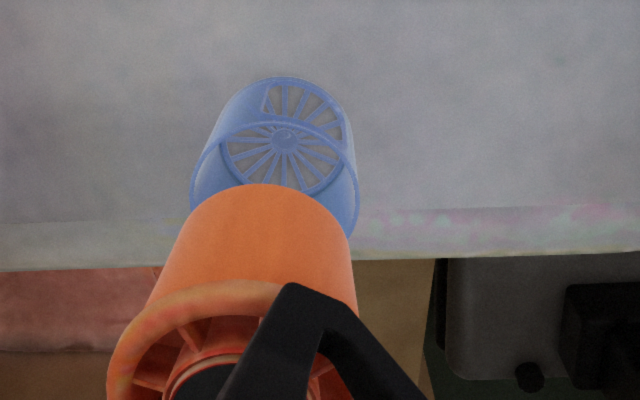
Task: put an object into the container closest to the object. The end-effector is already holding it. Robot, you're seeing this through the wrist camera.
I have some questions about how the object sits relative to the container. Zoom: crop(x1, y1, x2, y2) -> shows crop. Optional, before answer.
crop(150, 70, 480, 400)
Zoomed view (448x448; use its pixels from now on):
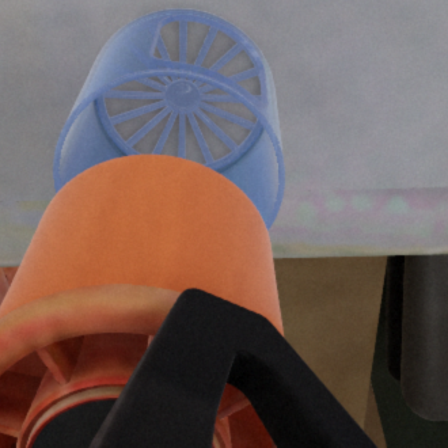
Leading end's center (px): (154, 258)
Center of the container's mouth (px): (169, 179)
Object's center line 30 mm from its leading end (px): (141, 349)
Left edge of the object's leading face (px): (36, 240)
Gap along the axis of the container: 3.24 cm
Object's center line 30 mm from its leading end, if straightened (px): (139, 348)
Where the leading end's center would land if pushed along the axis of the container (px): (166, 186)
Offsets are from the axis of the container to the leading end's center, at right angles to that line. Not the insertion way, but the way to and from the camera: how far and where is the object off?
2.1 mm too far from the camera
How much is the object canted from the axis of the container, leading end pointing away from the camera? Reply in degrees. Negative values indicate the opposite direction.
-1
